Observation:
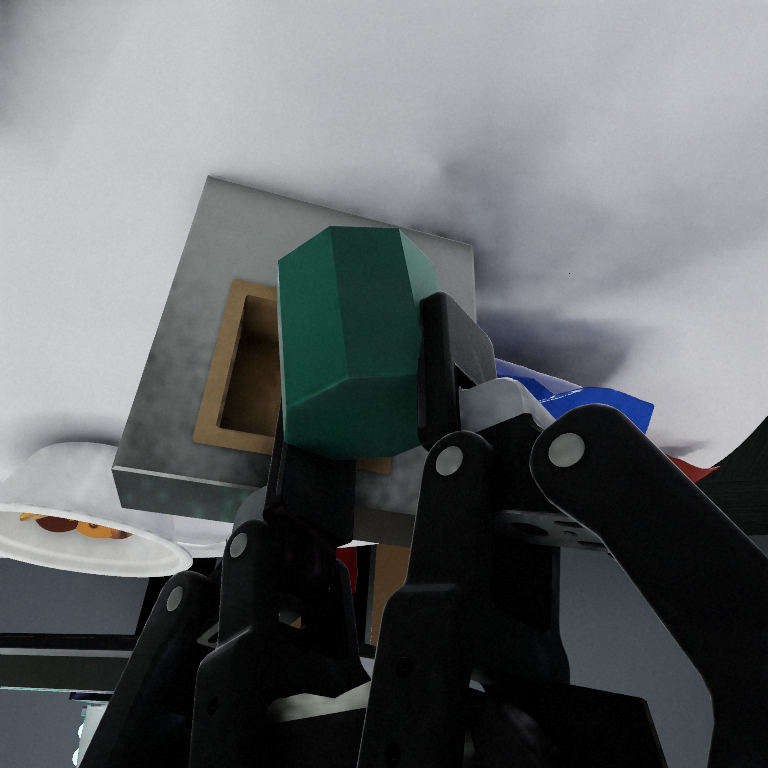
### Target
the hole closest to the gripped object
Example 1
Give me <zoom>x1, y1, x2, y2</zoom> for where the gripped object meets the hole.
<zoom>130, 170, 580, 620</zoom>
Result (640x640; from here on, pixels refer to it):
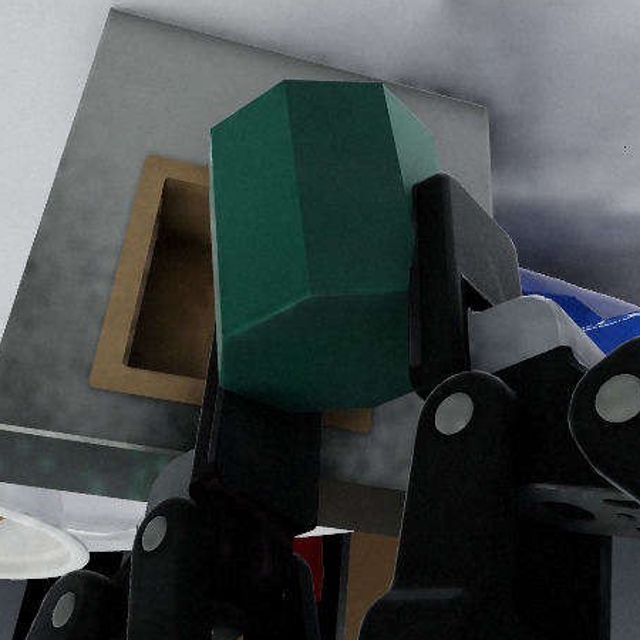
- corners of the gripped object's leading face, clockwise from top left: (258, 224), (352, 223), (383, 409), (275, 415)
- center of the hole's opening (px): (252, 285)
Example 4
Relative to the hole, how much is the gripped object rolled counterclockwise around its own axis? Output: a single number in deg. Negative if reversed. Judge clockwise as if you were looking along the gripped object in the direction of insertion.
+11
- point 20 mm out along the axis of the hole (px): (271, 228)
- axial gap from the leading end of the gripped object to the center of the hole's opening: 16.6 mm
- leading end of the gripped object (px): (317, 311)
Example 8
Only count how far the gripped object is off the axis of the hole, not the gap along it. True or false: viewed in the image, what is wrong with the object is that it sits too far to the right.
True
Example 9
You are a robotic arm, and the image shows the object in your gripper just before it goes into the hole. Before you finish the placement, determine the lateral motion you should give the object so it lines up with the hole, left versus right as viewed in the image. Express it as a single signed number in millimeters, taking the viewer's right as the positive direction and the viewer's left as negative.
-13.2 mm
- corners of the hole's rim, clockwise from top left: (165, 176), (359, 220), (347, 404), (121, 365)
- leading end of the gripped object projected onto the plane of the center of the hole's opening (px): (296, 353)
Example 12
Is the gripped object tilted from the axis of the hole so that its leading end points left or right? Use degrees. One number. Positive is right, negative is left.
+7
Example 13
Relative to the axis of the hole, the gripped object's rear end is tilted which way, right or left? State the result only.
left
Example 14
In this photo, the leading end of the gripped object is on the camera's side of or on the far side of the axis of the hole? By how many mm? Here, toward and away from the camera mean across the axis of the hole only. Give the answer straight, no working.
camera's side, 10.9 mm
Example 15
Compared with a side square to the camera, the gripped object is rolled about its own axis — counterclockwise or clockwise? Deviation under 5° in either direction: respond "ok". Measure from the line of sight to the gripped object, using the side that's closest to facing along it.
counterclockwise
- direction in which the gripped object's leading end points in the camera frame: [-0.17, 0.53, 0.83]
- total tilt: 7°
